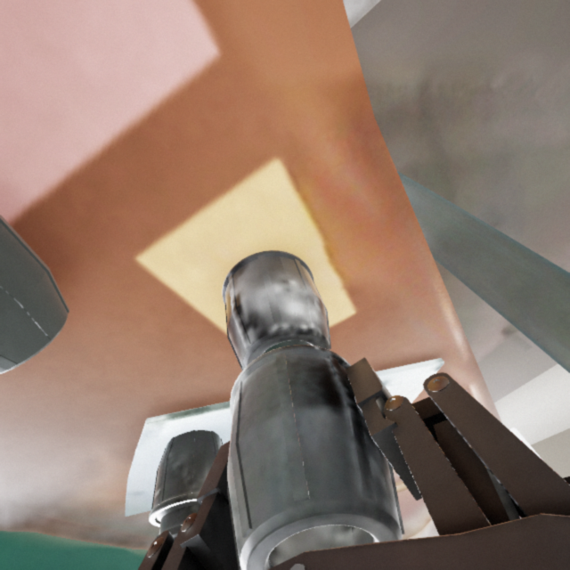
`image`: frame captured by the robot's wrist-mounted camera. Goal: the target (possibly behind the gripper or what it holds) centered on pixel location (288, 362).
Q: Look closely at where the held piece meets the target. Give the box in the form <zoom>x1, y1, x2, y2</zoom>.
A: <zoom>180, 230, 520, 570</zoom>
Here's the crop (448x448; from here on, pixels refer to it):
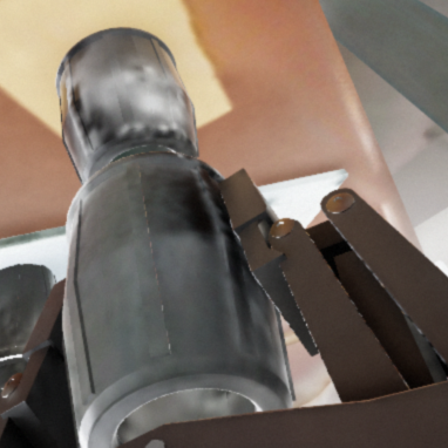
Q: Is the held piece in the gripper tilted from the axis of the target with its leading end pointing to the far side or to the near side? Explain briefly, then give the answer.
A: If it were straight, the held piece would be seen about 61° from end-on
It's seen about 43° from end-on
Its tail end leans 61 - 43 = 18° to the near side, so its leading end points to the far side
Final answer: far side
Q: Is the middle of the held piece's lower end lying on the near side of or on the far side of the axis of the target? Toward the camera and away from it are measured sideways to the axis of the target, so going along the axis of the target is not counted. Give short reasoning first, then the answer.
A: Leading end at (153, 224), target at (142, 174)
Gap along the axis ≈ 13.5 mm
Pushed straight on, it lands at (143, 183)
Its miss has a component of 8.5 px to the far side
Scale that way ≈ 2.03 px/mm
Offset = 8.5 / 2.03 = 4.2 mm
Final answer: far side
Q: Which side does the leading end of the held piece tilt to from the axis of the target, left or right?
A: right
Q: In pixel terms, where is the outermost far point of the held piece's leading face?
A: (167, 285)
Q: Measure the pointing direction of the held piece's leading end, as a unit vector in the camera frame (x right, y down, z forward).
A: [-0.08, -0.35, 0.93]
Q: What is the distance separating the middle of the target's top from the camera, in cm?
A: 11.3 cm
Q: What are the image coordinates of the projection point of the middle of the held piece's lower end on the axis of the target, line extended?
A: (153, 216)
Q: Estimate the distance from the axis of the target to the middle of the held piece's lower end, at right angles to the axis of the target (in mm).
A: 4.2
